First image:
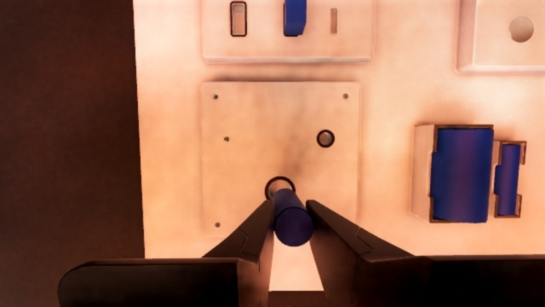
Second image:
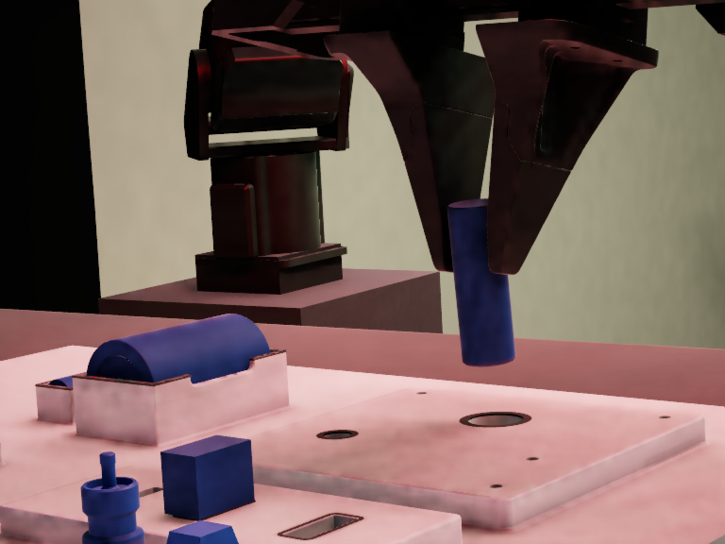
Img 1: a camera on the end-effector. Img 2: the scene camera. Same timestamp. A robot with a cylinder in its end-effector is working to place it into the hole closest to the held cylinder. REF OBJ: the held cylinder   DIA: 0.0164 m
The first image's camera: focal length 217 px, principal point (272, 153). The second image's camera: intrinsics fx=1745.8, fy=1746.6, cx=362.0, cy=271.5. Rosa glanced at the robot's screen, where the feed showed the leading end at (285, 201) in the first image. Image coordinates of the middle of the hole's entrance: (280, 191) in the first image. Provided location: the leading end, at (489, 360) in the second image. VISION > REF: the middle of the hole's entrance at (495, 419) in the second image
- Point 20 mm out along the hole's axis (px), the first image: (281, 199)
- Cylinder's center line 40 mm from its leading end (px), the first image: (291, 220)
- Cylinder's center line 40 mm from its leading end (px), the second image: (476, 232)
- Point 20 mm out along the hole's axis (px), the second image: (492, 354)
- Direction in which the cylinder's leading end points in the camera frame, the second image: [0.11, 0.98, 0.18]
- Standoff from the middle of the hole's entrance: 18 mm
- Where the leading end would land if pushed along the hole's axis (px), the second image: (491, 417)
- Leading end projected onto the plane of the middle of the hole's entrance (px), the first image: (283, 193)

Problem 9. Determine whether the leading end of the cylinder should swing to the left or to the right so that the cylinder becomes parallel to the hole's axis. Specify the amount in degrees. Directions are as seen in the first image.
0°

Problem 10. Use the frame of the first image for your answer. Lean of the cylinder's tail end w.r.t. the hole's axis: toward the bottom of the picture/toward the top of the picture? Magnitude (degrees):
Up, 4°

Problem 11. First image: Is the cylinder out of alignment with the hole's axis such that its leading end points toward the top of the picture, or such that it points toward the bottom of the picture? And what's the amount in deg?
Down, 4°
